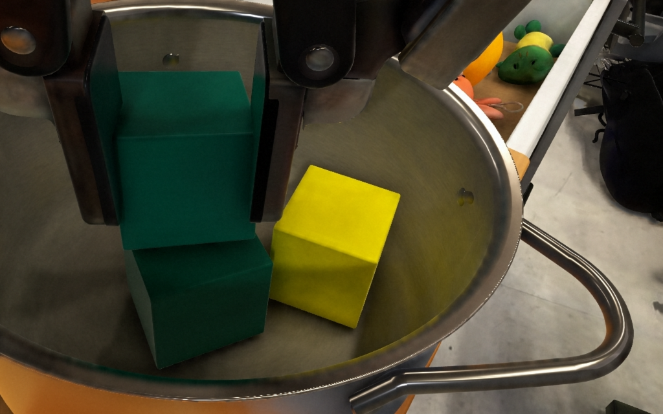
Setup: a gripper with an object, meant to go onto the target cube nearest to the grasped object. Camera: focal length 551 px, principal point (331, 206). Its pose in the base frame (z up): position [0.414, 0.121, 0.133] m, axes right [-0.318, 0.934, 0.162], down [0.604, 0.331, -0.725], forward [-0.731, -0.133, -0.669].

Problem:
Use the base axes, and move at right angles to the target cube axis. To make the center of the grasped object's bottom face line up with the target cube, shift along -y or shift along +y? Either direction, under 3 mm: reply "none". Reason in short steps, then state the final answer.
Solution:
Move right ≈ 1.8 mm, along [-0.50, 0.87, 0.00]
Move to the far side ≈ -7.4 mm, along [-0.87, -0.50, 0.00]
y: 1.8 × 0.87 + -7.4 × -0.5 = 5.3 mm
=> +y
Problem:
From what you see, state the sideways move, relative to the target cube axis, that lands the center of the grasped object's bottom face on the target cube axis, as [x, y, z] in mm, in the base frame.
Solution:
[5.5, 5.2, 0.0]
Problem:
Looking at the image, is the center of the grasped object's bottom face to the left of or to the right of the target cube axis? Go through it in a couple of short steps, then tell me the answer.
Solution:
Bottom at (186, 206), target cube at (194, 236)
Gap along the axis ≈ 3.3 mm
Pushed straight on, it lands at (187, 215)
Its miss has a component of 7.5 px left
Scale that way ≈ 4.17 px/mm
Offset = 7.5 / 4.17 = 1.8 mm
=> Left
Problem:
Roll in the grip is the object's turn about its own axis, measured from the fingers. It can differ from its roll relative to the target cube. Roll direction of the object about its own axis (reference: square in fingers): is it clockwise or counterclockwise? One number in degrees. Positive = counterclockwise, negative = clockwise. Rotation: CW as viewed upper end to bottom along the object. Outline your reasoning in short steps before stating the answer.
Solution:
Across its bottom, its midline runs from (124, 210) to (246, 202)
Square in the fingers, that would run from (124, 206) to (246, 206)
So it's rolled about 7° counterclockwise
=> 7
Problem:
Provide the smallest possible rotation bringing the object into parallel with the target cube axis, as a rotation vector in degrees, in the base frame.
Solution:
[-4, 4, 0]
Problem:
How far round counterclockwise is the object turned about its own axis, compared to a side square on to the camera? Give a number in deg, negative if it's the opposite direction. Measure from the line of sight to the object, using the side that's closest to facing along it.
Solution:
2
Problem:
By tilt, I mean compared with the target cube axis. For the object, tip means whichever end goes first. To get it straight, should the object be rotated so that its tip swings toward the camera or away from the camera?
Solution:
Away from the camera
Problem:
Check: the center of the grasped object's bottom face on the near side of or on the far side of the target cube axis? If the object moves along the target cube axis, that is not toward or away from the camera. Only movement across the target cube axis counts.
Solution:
Far side
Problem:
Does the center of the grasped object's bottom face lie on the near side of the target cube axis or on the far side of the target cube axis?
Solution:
Far side
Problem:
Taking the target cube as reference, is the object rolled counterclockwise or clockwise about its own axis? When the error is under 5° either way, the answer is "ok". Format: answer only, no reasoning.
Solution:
Clockwise
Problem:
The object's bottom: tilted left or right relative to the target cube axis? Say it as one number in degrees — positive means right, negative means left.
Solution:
1
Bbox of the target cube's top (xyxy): [116, 186, 275, 300]
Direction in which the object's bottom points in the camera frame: [-0.12, 0.79, 0.61]
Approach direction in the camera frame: [-0.16, 0.73, 0.67]
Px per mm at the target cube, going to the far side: 3.0
